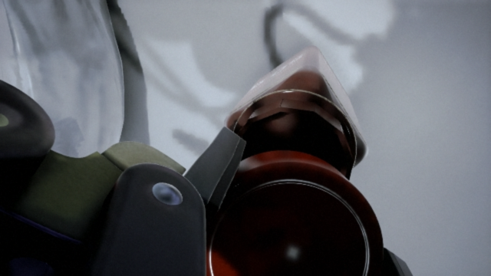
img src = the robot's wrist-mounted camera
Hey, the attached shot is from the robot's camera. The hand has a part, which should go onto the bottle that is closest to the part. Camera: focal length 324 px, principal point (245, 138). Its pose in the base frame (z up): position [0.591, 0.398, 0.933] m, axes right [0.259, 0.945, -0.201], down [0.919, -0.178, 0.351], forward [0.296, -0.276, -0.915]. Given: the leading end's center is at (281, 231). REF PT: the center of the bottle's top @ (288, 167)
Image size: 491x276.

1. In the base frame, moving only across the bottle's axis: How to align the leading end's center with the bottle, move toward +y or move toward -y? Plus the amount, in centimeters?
0.26 cm +y
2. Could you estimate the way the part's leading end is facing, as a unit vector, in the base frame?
[0.18, -0.25, -0.95]
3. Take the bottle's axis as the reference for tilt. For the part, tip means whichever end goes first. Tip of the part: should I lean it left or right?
Right.
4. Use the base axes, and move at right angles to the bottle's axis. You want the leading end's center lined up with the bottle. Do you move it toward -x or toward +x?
-x
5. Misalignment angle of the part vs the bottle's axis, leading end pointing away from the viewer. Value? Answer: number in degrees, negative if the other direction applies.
+15
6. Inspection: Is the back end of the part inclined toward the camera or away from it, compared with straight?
The back end is inclined 15° toward the camera.
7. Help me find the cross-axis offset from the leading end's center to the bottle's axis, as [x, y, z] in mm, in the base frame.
[-10.0, 2.6, 0.0]
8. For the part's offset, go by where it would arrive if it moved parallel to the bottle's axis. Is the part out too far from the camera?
Yes
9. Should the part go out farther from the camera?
No
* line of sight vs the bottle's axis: 26 deg
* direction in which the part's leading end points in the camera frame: [0.01, -0.12, 0.99]
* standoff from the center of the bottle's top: 1.80 cm
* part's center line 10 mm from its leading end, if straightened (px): (277, 256)
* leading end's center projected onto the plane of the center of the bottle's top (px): (287, 196)
